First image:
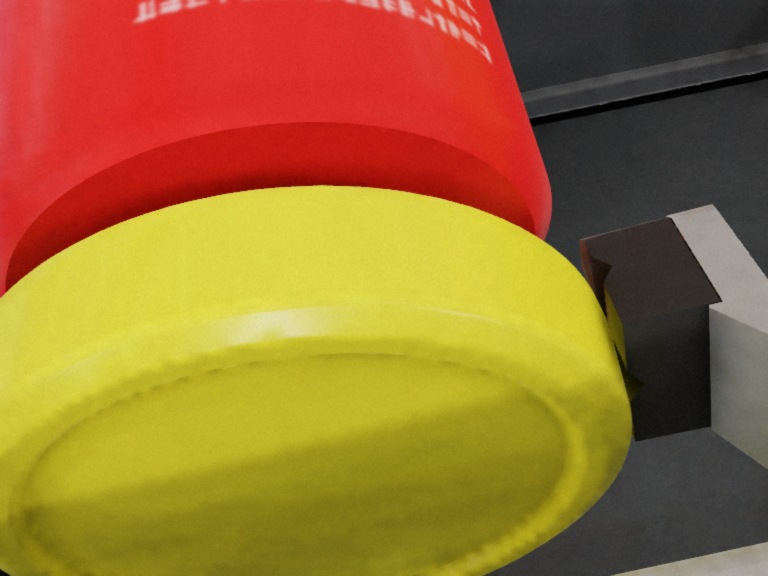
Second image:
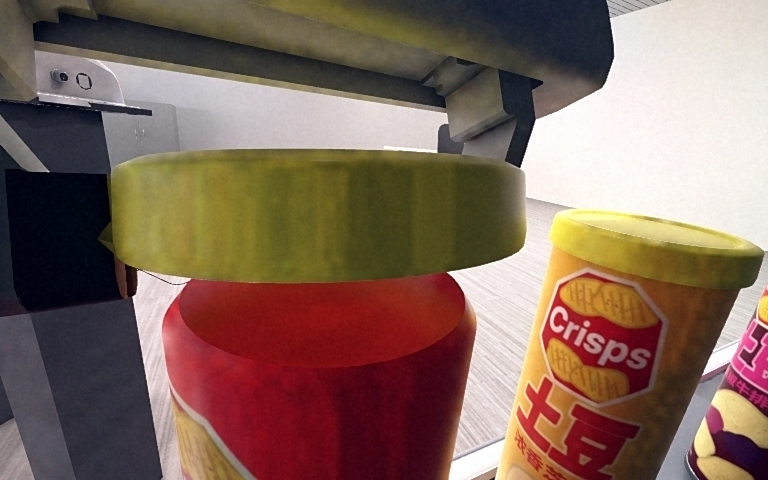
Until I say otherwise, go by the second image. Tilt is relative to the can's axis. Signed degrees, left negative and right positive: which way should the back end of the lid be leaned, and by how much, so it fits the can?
+3°
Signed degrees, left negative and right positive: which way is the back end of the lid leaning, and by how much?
-3°
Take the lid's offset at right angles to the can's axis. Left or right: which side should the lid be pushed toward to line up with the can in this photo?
left
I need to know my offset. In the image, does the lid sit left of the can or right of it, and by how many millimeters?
Right of it, 0.9 mm
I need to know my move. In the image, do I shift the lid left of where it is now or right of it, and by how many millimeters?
Left of it, 0.9 mm
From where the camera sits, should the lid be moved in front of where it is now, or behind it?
behind
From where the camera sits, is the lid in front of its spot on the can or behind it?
in front
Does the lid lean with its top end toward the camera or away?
away
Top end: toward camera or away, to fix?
toward
